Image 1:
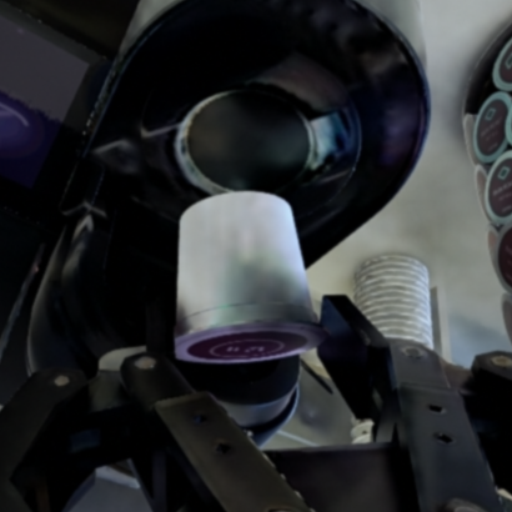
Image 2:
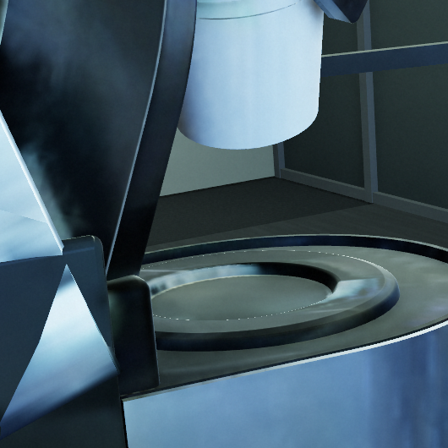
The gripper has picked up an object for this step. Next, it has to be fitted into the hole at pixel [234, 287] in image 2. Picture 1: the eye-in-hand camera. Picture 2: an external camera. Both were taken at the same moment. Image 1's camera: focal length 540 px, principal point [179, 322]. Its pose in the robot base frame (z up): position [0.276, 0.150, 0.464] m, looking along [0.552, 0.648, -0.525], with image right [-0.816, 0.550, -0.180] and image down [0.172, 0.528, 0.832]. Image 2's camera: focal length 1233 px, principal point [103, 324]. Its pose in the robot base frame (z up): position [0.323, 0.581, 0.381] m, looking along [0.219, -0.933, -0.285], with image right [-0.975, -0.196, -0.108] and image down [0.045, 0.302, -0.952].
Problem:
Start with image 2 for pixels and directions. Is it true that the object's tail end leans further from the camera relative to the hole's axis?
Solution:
No
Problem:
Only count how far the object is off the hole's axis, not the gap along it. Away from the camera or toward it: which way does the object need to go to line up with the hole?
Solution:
toward
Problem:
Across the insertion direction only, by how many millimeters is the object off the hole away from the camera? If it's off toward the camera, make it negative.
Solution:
+7.3 mm
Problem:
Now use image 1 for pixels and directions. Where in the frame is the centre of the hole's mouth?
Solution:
[245, 152]
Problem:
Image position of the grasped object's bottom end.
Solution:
[234, 217]
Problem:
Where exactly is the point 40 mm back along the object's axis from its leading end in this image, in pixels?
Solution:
[245, 333]
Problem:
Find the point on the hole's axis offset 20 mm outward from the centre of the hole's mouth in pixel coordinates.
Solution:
[239, 188]
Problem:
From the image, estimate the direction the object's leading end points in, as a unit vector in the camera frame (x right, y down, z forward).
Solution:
[-0.06, -0.96, 0.28]
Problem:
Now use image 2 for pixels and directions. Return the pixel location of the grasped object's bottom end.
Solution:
[246, 115]
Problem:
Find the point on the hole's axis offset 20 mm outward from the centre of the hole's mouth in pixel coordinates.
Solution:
[228, 214]
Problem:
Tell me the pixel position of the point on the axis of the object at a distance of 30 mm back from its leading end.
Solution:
[238, 7]
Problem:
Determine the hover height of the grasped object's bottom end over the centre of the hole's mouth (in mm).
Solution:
44.1 mm
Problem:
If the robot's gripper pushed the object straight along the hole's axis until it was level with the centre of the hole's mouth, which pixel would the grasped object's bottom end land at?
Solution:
[258, 278]
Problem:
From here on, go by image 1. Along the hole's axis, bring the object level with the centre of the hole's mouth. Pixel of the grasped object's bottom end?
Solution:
[249, 131]
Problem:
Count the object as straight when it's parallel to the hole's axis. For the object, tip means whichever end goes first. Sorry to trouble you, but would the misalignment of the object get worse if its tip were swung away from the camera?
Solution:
No
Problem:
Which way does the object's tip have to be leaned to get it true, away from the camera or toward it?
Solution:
Away
